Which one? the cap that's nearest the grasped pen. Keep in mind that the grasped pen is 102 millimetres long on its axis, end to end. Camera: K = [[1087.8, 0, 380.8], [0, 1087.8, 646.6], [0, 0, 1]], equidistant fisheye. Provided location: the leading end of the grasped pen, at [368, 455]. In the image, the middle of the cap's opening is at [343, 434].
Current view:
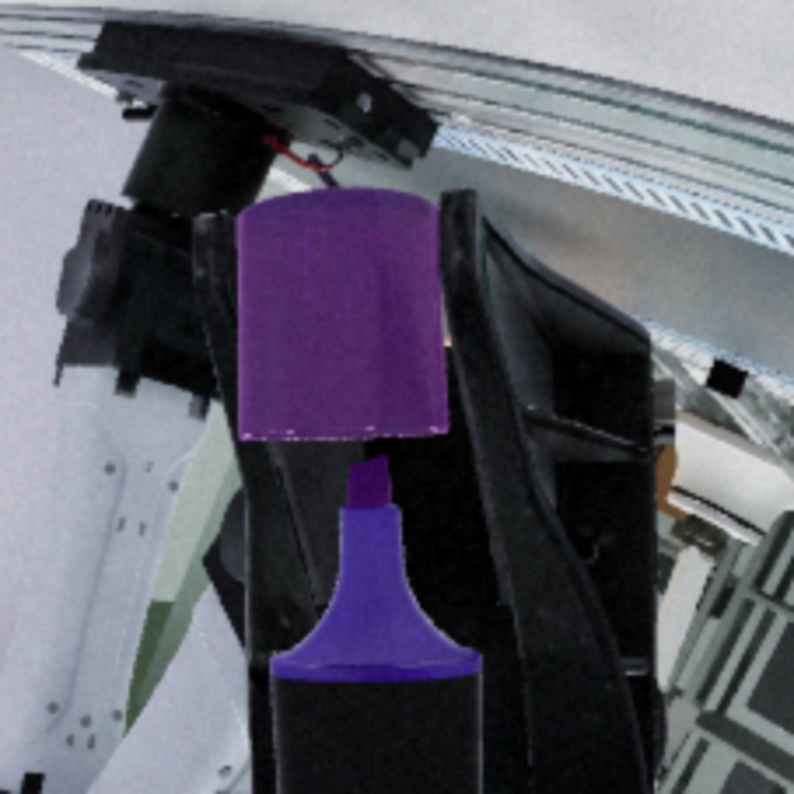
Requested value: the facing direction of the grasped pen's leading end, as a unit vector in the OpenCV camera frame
[-0.03, -0.99, -0.16]
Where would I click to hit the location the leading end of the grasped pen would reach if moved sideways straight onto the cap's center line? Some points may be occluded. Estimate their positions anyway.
[344, 456]
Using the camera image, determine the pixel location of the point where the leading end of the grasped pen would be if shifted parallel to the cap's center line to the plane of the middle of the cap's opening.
[368, 433]
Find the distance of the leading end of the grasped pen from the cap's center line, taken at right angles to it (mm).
3.1 mm
